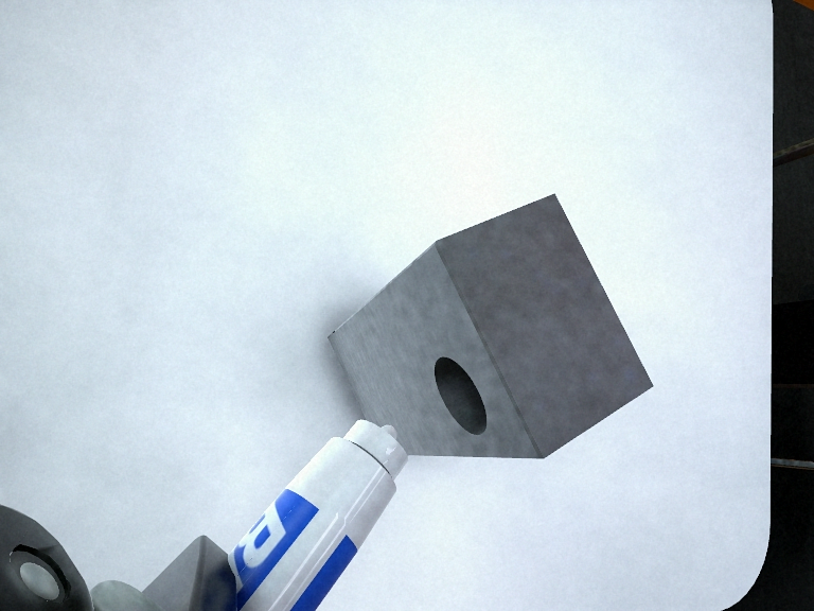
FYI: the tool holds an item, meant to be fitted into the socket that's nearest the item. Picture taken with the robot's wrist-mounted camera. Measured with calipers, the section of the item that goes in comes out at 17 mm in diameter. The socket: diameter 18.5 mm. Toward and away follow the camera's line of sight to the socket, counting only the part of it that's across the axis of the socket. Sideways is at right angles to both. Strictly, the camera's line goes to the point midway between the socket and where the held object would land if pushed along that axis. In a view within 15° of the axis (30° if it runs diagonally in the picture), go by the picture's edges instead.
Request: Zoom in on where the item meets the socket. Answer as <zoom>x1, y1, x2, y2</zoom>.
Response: <zoom>130, 161, 580, 611</zoom>
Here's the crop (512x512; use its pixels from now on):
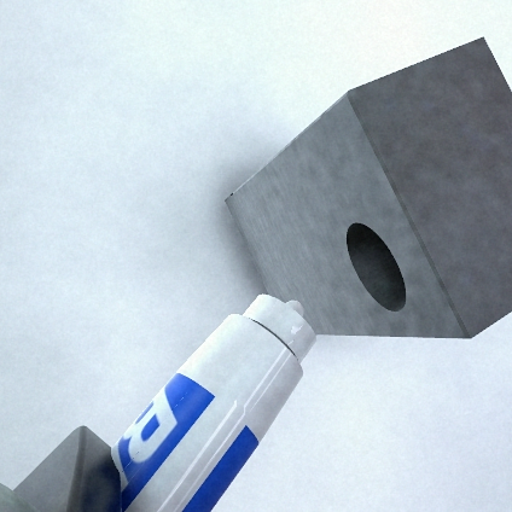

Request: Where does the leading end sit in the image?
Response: (299, 303)

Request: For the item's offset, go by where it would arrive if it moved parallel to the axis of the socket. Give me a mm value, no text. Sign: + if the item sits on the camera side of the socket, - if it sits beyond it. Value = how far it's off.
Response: 4.1

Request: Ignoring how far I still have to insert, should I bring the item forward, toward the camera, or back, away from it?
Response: I should bring it back.

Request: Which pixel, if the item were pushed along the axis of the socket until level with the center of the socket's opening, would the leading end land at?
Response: (380, 258)

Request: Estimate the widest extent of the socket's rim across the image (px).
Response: 99 px

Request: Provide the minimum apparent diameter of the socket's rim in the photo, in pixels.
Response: 40 px

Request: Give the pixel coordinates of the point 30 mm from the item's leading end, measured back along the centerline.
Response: (181, 454)

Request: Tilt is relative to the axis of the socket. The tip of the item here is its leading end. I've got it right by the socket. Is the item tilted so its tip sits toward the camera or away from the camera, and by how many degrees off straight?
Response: Tip away from the camera, 4°

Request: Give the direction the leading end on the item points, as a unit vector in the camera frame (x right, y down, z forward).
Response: [0.58, -0.64, 0.50]

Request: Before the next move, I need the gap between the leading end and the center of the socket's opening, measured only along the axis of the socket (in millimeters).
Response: 17.8 mm

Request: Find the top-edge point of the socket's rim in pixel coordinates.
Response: (351, 224)

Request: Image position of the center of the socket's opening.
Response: (374, 267)

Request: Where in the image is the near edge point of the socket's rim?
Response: (393, 256)

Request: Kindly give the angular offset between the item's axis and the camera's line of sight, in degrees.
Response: 70°

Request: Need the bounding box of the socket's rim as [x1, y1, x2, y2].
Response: [346, 222, 406, 311]

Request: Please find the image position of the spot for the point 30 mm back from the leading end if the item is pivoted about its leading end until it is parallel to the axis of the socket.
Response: (135, 392)

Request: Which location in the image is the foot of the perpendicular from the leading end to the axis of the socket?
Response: (295, 310)

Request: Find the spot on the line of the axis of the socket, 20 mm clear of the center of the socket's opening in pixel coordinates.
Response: (285, 316)
